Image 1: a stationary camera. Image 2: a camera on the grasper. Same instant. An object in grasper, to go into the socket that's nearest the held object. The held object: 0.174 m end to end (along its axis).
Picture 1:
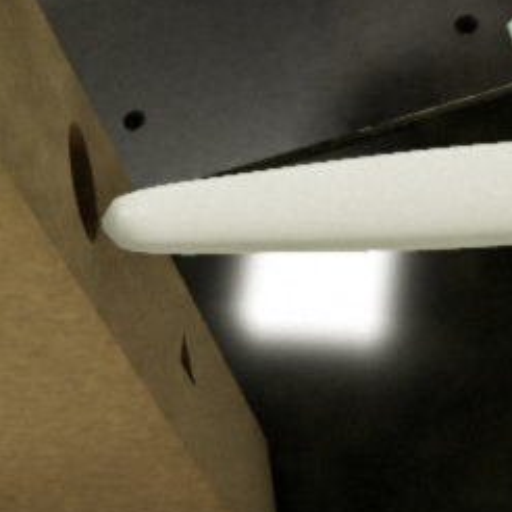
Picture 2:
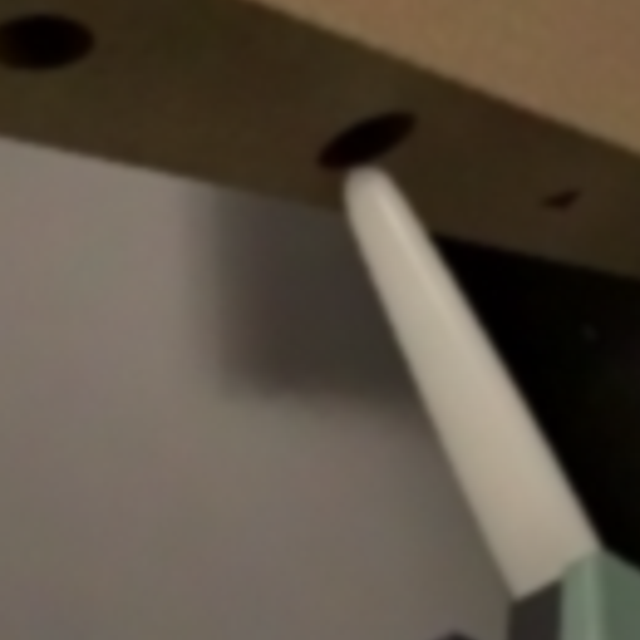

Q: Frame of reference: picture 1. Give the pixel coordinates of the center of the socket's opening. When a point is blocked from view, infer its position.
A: (83, 181)

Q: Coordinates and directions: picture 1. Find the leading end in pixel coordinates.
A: (102, 224)

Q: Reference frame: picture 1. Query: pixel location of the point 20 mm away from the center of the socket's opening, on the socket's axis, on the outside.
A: (267, 137)

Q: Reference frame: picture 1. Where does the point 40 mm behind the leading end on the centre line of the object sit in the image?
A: (465, 196)

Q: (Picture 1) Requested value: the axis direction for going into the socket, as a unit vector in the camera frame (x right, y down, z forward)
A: [-0.97, 0.21, 0.13]

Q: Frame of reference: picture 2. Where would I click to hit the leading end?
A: (356, 169)

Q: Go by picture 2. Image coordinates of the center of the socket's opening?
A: (366, 141)

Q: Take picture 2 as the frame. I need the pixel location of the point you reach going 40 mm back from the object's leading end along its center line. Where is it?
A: (519, 496)

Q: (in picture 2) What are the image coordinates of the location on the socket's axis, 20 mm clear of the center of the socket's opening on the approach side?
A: (403, 311)

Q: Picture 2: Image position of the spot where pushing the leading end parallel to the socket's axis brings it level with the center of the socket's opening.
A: (355, 161)

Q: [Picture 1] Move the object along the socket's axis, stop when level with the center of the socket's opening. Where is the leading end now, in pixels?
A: (93, 226)

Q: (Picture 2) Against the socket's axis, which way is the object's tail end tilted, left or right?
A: Right

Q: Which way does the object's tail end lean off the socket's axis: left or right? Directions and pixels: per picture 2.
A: Right

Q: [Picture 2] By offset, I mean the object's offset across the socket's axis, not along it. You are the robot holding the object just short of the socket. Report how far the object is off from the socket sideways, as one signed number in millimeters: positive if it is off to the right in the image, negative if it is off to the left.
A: -1.7 mm

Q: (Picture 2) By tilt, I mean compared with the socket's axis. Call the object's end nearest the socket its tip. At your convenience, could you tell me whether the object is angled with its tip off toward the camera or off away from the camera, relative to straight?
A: Toward

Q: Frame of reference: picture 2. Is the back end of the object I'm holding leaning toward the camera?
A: No.

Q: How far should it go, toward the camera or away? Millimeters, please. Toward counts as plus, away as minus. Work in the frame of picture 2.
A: +4.6 mm

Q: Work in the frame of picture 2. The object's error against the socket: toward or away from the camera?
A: Away

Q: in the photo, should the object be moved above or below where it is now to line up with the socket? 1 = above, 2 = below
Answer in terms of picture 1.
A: 1

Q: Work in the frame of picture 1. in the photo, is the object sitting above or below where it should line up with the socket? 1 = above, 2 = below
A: 2
